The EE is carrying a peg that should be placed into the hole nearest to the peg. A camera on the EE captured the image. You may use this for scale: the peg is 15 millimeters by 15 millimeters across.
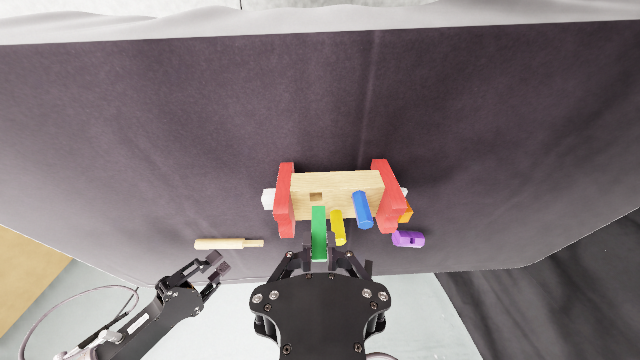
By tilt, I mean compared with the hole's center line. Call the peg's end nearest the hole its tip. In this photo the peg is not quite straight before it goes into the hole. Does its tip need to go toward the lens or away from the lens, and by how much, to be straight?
Away from the lens, 16°
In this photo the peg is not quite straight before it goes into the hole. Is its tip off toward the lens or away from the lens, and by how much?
Toward the lens, 16°
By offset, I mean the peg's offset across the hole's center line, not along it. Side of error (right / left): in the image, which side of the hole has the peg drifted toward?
Right
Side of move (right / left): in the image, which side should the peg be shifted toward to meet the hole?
Left
